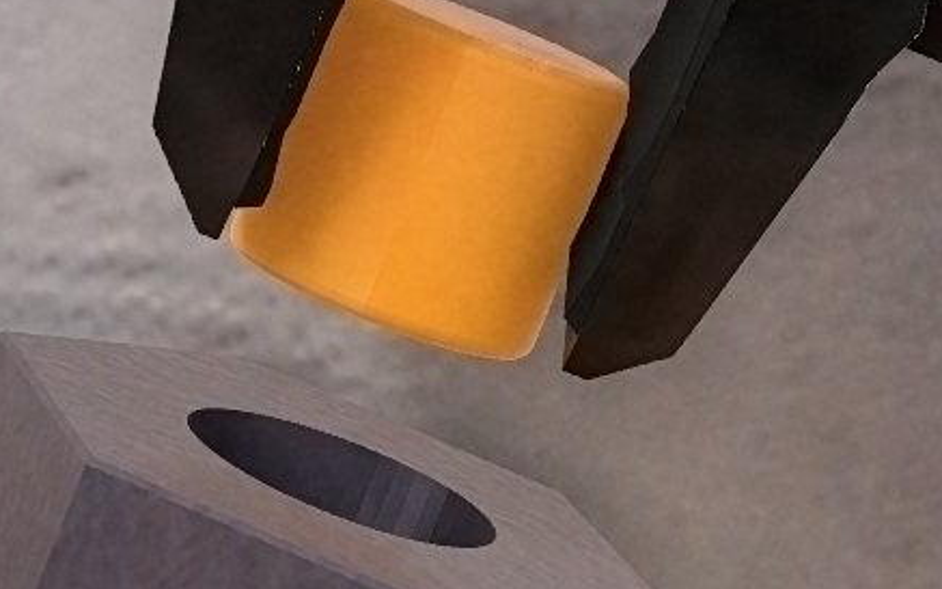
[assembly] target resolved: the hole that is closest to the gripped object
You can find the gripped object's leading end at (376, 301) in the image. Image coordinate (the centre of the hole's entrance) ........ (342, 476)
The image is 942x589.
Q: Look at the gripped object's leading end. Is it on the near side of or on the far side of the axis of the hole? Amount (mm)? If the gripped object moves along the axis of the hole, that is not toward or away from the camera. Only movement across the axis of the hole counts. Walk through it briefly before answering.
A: Leading end at (376, 301), hole at (342, 476)
Gap along the axis ≈ 15.2 mm
Pushed straight in, it lands at (311, 464)
Its miss has a component of 0.3 px to the near side
Scale that way ≈ 2.76 px/mm
Offset = 0.3 / 2.76 = 0.1 mm
Answer: near side, 0.1 mm
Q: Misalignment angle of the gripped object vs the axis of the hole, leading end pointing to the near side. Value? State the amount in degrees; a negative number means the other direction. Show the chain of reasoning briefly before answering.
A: Leading end at (376, 301)
20 mm back along its center line: (464, 82)
If it were straight, that would be at (464, 84)
The difference has a component of 1.7 px to the far side
At about 1.77 px/mm, that's 1.7 / 1.77 = 1.0 mm
Its back end leans asin(1.0 / 20) = 3° that way, so its leading end points to the near side
Answer: 3
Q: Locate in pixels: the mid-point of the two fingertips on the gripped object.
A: (407, 234)
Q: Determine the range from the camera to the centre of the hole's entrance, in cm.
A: 40.5 cm
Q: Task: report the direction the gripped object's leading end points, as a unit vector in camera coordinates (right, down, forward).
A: [-0.37, 0.92, 0.08]
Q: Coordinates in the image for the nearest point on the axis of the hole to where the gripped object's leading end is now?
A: (408, 313)
